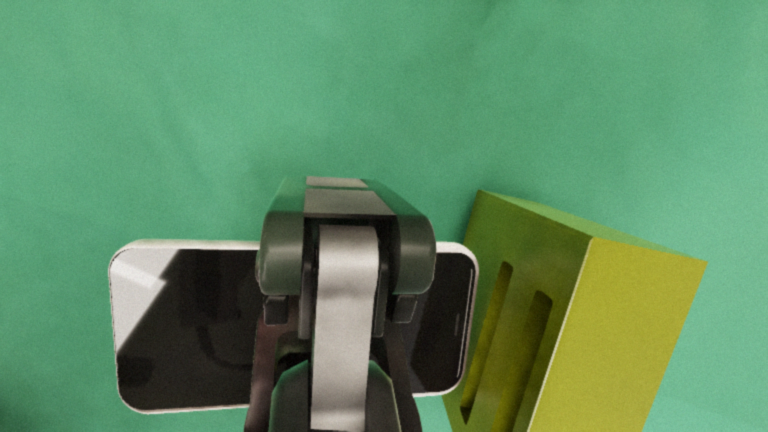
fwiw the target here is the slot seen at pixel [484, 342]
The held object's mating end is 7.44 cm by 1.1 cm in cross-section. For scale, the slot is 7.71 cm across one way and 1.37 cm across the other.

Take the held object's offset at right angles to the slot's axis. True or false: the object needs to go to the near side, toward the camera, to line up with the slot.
True
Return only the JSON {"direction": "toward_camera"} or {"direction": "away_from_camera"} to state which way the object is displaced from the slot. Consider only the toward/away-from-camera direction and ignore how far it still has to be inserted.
{"direction": "away_from_camera"}
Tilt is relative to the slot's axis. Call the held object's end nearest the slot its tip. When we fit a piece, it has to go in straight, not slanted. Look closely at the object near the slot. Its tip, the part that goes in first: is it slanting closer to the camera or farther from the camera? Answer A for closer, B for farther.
B
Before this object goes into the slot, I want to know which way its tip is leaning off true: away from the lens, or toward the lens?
Away from the lens
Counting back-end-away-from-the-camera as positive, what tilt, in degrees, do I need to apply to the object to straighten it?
4 degrees
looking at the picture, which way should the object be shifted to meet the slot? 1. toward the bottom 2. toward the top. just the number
1
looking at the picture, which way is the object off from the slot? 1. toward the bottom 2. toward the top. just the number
2
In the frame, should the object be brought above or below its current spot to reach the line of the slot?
Below
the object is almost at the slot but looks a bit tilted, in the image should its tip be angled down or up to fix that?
its tip should be angled down.
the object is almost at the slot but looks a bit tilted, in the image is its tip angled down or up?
its tip is angled up.
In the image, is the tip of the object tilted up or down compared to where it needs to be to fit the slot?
up
